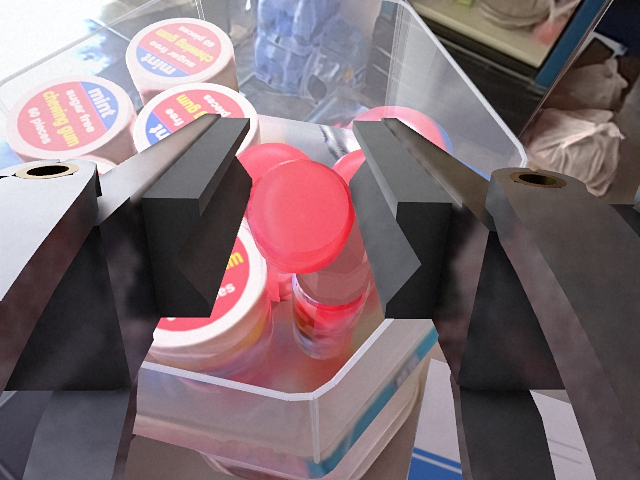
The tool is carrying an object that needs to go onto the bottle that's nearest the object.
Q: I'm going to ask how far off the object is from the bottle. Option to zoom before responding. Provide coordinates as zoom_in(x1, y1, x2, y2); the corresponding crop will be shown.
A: zoom_in(180, 90, 460, 370)
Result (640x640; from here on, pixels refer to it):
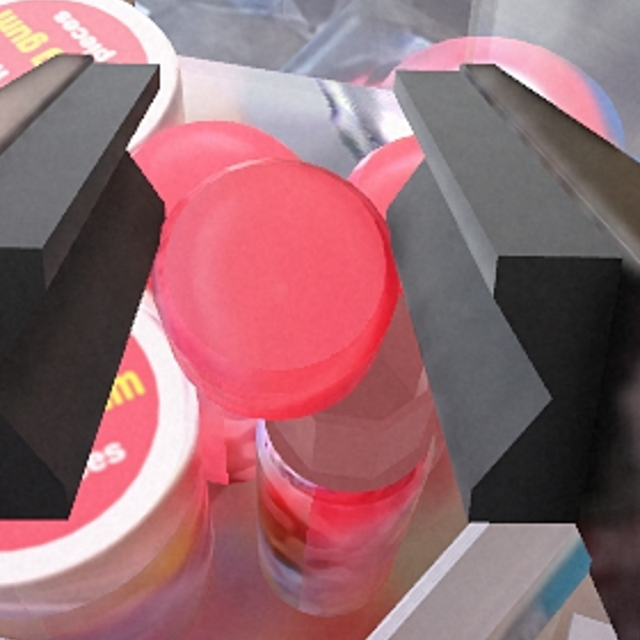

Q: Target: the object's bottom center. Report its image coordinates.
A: x=275, y=313

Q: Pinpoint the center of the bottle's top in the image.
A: x=359, y=354

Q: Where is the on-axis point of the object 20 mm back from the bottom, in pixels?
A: x=276, y=261

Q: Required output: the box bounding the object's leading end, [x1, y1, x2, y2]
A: [166, 212, 383, 420]

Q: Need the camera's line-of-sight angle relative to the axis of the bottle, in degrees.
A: 29°

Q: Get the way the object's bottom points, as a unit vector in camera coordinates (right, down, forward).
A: [-0.05, 0.26, 0.96]

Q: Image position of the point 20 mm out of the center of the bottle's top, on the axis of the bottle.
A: x=373, y=275

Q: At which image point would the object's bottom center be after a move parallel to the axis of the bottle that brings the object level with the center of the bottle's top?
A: x=275, y=340

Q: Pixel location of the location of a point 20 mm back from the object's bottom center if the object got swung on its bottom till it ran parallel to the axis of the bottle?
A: x=277, y=223

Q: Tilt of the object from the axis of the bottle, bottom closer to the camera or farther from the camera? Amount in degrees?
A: Farther, 14°

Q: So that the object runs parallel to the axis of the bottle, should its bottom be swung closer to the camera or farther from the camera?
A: Closer

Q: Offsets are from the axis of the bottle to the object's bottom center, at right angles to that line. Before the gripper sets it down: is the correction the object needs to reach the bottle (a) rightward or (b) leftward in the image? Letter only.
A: a

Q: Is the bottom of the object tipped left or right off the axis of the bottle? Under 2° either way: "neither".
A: neither

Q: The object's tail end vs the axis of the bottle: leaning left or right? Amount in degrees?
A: Right, 1°

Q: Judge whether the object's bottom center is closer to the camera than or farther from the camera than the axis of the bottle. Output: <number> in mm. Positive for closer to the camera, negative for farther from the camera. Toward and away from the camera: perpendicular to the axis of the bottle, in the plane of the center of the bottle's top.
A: -1.0

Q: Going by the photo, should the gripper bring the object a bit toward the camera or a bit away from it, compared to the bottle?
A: A bit toward the camera, 1.0 mm.
